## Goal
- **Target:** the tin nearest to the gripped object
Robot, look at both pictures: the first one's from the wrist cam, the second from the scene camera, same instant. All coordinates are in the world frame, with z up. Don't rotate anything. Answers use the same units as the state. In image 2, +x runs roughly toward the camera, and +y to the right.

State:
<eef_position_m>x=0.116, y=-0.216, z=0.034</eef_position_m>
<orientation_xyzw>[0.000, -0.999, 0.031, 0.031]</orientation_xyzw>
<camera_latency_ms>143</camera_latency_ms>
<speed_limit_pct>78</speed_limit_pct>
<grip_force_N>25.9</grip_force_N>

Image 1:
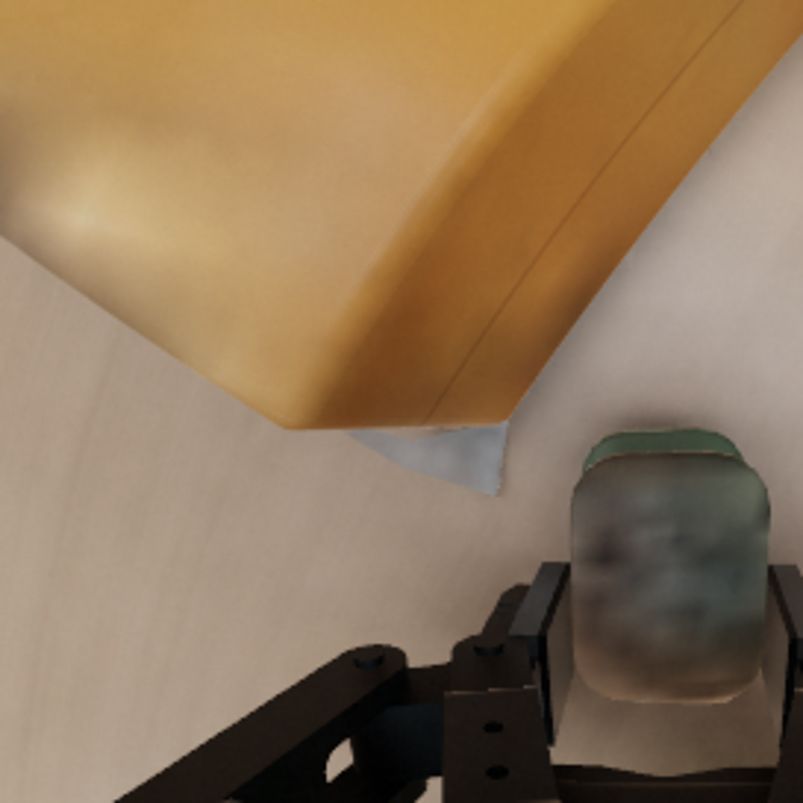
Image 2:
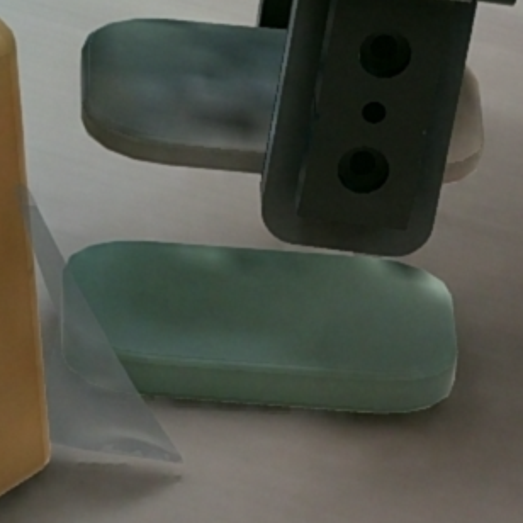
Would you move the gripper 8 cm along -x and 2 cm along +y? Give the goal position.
x=0.036, y=-0.196, z=0.034

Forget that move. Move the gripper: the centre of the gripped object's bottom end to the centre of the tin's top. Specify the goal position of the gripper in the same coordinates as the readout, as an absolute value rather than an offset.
x=0.116, y=-0.216, z=0.006

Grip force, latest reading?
25.9 N
